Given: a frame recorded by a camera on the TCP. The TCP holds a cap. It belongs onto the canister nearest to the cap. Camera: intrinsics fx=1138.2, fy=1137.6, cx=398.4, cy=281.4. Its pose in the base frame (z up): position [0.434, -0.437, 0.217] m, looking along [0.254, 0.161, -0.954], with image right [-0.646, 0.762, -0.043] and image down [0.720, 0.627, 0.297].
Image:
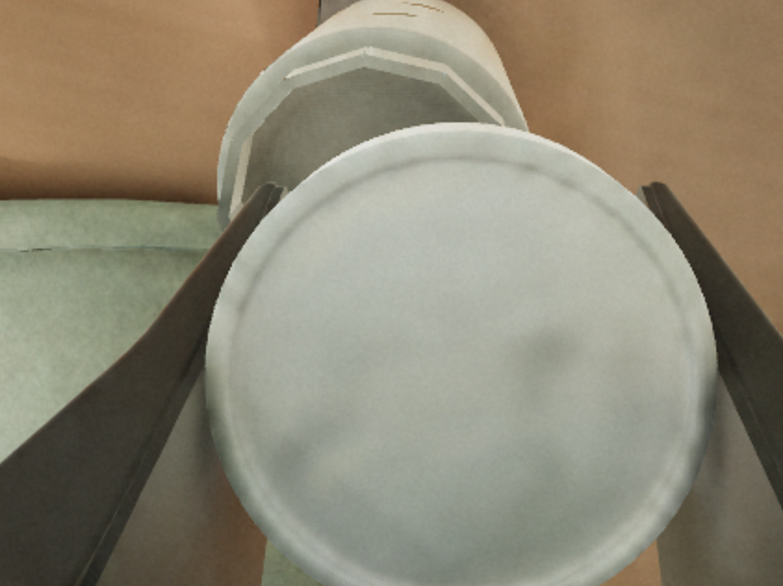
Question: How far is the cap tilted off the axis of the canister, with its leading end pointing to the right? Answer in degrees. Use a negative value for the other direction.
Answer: 0.9
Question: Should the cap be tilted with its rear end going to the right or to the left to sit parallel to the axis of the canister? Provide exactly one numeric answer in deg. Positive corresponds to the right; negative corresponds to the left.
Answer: 0.9
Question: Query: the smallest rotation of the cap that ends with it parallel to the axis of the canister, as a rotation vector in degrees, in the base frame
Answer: [-4, 5, 0]
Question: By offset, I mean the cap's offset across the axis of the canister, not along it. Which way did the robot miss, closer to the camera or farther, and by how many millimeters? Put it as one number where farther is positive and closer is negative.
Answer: +4.4 mm
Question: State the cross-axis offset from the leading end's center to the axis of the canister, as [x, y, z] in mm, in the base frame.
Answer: [2.2, -11.1, 0.0]
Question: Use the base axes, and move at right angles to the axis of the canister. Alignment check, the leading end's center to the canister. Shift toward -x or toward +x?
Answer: +x
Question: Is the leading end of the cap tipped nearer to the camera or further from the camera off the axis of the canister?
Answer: further
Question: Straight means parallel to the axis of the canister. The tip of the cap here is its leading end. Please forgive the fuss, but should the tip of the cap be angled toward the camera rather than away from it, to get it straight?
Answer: Yes
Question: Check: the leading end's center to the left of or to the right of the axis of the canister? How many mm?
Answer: right, 10.4 mm
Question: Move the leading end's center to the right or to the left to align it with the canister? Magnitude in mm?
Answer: left, 10.4 mm
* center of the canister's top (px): (371, 211)
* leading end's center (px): (457, 352)
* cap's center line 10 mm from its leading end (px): (458, 382)
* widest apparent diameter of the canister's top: 308 px
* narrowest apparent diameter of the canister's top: 296 px
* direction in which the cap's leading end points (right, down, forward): [0.05, -0.19, 0.98]
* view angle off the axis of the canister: 14.3°
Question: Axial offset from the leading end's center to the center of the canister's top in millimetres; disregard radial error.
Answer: Hard to tell from nearly end-on: probably 26 to 40 mm. A side view would help.
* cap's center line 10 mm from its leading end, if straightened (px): (458, 395)
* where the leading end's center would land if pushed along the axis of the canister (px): (456, 258)
